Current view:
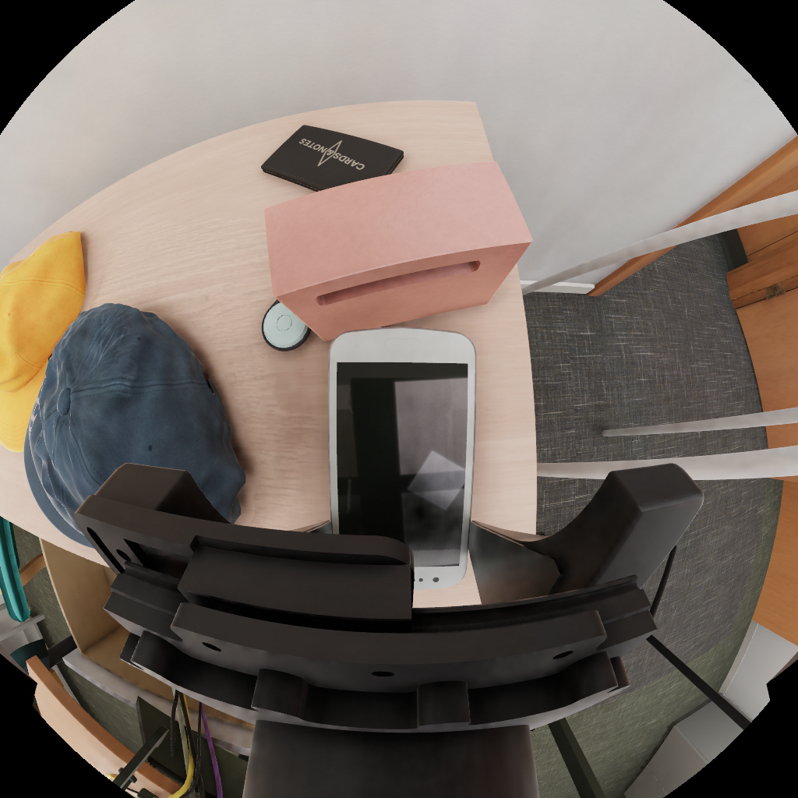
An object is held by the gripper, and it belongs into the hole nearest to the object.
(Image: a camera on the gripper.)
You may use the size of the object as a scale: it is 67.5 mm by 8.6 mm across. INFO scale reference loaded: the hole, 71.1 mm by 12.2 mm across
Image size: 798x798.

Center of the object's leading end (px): [402, 326]
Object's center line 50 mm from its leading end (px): [401, 436]
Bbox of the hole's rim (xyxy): [316, 261, 480, 304]
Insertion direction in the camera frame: [-0.23, -0.97, 0.05]
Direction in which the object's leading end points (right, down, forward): [0.01, -1.00, -0.03]
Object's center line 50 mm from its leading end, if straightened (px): [429, 434]
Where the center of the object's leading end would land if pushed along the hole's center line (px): [395, 296]
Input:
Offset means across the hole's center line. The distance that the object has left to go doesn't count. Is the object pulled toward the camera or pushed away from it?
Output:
pushed
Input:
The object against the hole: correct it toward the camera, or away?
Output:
toward the camera
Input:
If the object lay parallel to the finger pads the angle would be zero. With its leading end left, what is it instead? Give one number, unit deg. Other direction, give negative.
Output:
-1
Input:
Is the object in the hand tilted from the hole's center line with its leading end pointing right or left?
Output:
Right
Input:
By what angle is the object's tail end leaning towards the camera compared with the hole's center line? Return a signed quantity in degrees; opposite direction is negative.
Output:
-3
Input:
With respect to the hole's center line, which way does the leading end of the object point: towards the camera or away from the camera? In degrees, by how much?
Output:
Towards, 3 degrees
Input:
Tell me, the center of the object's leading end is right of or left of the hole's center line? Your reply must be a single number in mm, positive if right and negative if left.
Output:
-3.3
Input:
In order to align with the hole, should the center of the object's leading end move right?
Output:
Yes
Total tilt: 15 degrees
